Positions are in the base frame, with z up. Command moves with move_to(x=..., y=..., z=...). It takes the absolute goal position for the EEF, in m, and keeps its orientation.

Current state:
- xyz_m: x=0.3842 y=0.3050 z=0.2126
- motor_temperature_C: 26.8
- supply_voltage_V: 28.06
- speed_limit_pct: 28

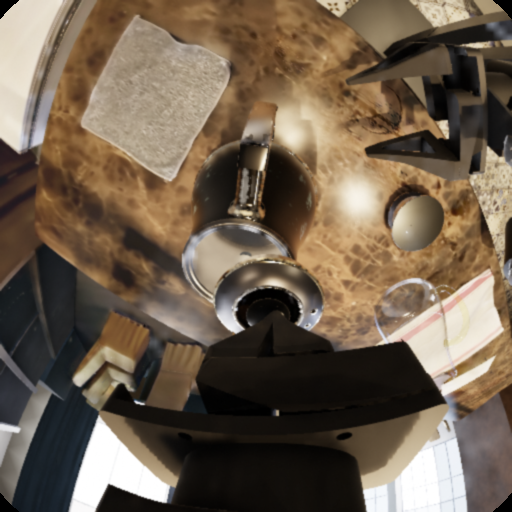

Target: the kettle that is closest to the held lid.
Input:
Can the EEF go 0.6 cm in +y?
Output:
move_to(x=0.3842, y=0.3110, z=0.2126)
